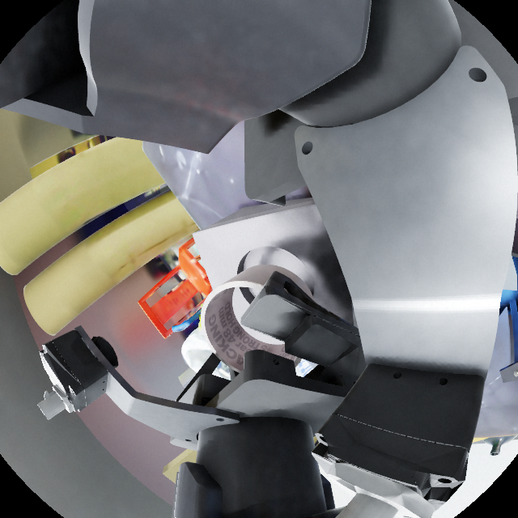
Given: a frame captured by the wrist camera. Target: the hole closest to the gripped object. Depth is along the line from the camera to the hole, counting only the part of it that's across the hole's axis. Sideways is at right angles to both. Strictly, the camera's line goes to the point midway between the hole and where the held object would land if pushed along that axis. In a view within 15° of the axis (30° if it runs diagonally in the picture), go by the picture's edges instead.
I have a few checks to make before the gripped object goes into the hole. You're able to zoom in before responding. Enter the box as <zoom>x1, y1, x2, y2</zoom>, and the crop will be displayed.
<zoom>190, 210, 350, 370</zoom>
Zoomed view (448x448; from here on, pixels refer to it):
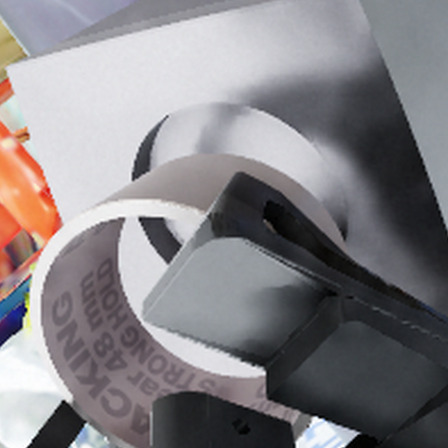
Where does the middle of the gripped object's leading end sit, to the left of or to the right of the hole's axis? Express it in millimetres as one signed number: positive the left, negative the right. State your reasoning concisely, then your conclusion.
Leading end at (223, 278), hole at (232, 212)
Gap along the axis ≈ 31.1 mm
Pushed straight in, it lands at (257, 231)
Its miss has a component of 31.1 px to the right
Scale that way ≈ 2.74 px/mm
Offset = 31.1 / 2.74 = 11.4 mm
Answer: -11.4
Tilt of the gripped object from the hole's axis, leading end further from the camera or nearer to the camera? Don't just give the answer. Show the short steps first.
Leading end at (223, 278)
30 mm back along its center line: (189, 321)
If it were straight, that would be at (181, 334)
The difference has a component of 13.7 px nearer to the camera
At about 2.29 px/mm, that's 13.7 / 2.29 = 6.0 mm
Its back end leans asin(6.0 / 30) = 12° that way, so its leading end points further from the camera
Answer: further
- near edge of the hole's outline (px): (293, 129)
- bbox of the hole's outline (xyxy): [131, 103, 346, 307]
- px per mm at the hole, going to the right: 2.7
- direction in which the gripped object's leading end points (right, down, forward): [0.36, -0.21, 0.91]
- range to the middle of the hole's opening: 22.9 cm
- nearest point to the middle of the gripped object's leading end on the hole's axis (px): (195, 257)
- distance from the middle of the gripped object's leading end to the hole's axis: 11.3 mm
